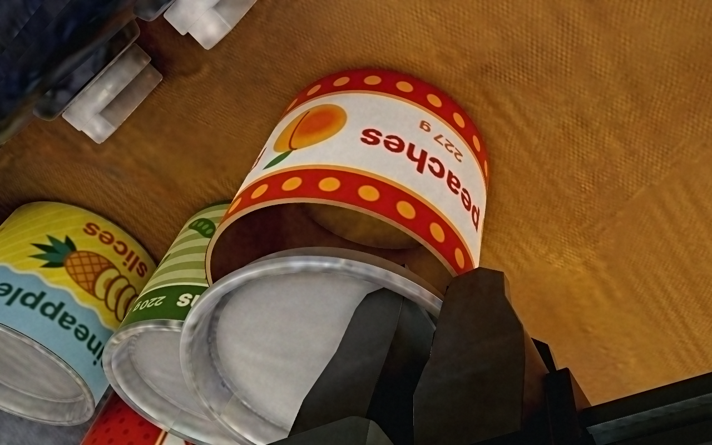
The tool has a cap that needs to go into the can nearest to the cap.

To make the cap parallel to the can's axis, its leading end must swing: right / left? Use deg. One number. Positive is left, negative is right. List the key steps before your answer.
Leading end at (337, 354)
10 mm back along its center line: (329, 389)
If it were straight, that would be at (325, 393)
The difference has a component of 2.4 px right
At about 4.73 px/mm, that's 2.4 / 4.73 = 0.5 mm
Its tail end leans asin(0.5 / 10) = 3° that way, so its leading end points left
Answer: -3
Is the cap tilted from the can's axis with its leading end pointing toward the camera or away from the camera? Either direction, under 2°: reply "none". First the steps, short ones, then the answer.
If it were straight, the cap would be seen about 57° from end-on
It's seen about 47° from end-on
Its tail end leans 57 - 47 = 10° toward the camera, so its leading end points away from the camera
Answer: Away
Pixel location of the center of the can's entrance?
(334, 301)
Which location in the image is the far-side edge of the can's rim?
(313, 368)
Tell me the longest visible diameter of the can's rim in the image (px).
263 px
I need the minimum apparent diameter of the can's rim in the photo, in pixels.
162 px
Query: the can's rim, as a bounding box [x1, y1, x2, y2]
[211, 201, 465, 378]
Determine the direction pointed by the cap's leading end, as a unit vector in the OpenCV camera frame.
[0.15, -0.56, 0.82]
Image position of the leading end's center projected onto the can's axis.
(317, 349)
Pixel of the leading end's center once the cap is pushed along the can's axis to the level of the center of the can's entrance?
(352, 306)
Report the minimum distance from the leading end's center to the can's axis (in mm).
4.6 mm
